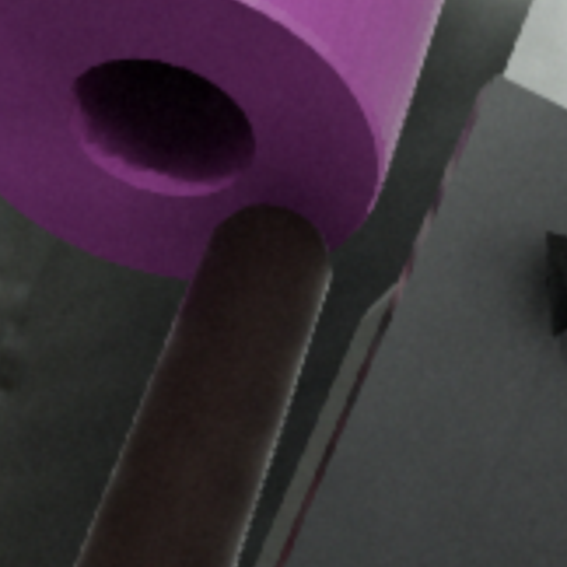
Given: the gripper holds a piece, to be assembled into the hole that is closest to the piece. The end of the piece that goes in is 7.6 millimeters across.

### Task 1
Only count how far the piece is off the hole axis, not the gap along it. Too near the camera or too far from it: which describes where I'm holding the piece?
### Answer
Too far from it.

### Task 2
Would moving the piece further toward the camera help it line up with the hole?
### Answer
Yes

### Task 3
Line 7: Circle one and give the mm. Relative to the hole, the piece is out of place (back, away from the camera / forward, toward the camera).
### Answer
Back, away from the camera, 3.7 mm

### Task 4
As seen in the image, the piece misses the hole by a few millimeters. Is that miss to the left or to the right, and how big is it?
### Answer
To the right, 7.5 mm
